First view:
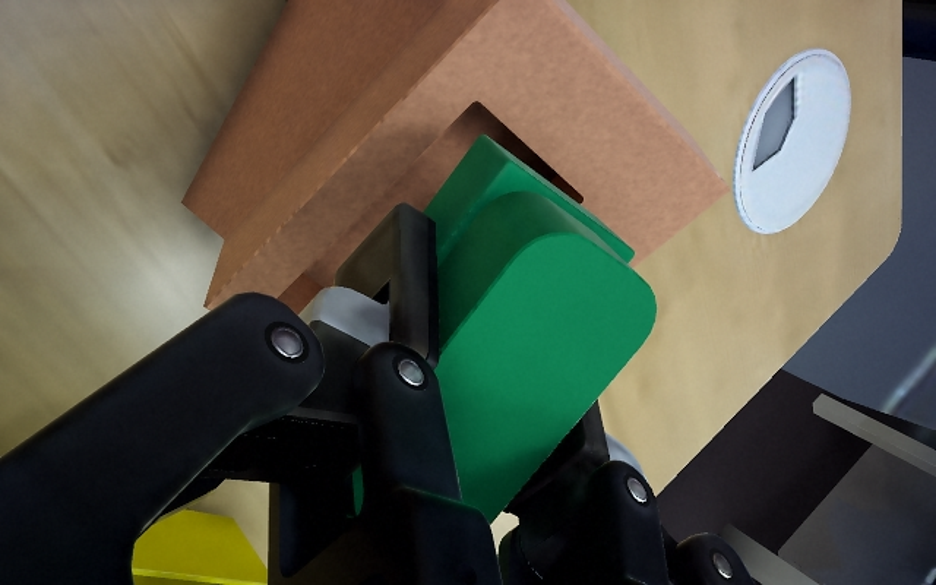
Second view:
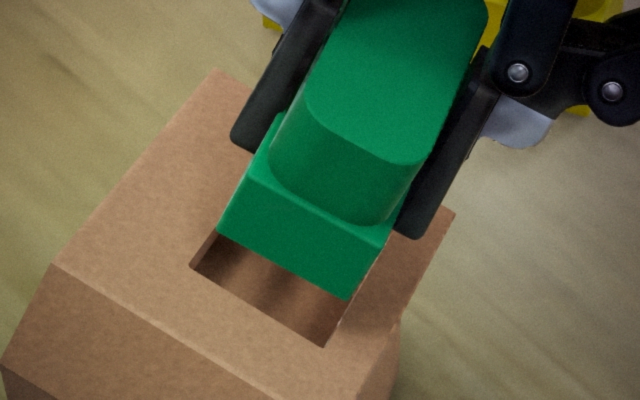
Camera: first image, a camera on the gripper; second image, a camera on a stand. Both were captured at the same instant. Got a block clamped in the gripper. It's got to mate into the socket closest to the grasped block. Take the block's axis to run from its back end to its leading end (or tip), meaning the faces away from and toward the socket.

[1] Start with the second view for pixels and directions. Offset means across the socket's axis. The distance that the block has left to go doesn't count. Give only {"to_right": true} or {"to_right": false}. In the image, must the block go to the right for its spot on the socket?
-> {"to_right": true}
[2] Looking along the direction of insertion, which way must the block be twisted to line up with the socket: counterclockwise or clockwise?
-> clockwise
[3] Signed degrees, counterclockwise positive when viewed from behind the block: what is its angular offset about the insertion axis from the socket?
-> +5
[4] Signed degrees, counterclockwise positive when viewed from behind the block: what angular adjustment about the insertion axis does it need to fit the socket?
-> -5
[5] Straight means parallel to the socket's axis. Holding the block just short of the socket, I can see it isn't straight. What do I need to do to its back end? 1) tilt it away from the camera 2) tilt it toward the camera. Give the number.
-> 1
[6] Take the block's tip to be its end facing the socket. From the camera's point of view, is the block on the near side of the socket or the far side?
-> The near side.
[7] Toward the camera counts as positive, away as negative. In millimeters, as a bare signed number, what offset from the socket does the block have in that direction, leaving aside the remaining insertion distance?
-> 2.3
